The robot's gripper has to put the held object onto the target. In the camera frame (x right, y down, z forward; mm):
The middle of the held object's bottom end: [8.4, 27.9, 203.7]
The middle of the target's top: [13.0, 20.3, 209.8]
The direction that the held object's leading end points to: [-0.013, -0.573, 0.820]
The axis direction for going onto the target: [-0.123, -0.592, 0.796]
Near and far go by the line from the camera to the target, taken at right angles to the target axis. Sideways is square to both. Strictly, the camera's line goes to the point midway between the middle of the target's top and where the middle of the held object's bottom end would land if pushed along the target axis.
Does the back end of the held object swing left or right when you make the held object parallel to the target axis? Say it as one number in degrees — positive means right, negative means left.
6

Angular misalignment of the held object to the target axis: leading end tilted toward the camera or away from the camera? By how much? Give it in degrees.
Away, 3°

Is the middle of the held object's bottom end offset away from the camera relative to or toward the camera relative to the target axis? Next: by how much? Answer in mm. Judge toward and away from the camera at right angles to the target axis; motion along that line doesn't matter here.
Away, 1.2 mm

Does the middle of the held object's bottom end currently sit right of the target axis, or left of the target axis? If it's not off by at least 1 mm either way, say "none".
Left
